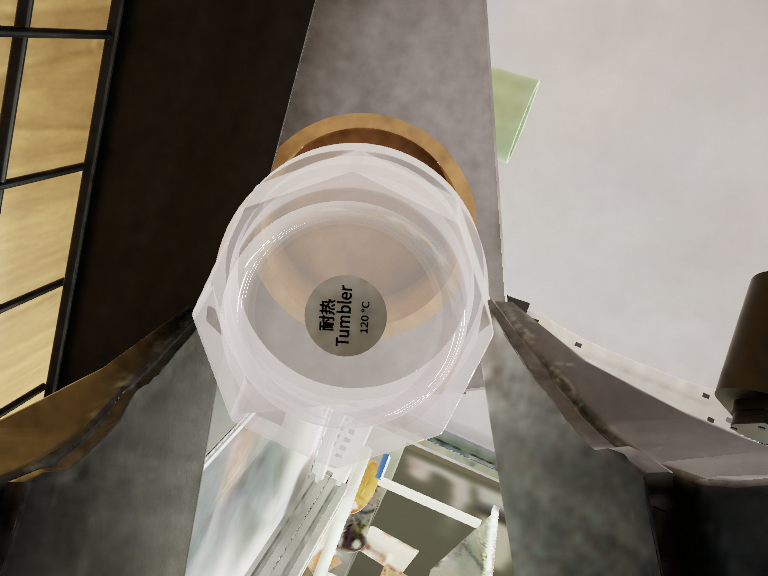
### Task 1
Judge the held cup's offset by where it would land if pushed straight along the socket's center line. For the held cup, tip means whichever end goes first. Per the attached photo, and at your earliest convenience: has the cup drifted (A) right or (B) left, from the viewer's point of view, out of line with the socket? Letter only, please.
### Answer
B

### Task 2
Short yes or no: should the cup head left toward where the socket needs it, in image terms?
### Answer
No

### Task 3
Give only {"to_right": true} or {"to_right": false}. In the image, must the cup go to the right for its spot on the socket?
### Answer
{"to_right": true}

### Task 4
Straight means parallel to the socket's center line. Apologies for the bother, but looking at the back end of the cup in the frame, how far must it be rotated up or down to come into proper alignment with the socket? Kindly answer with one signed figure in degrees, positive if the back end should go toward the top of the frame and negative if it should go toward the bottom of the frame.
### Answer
-7°

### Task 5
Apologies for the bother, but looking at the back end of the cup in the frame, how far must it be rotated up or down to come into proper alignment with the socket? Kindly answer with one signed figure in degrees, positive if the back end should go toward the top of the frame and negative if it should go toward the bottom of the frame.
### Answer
-7°
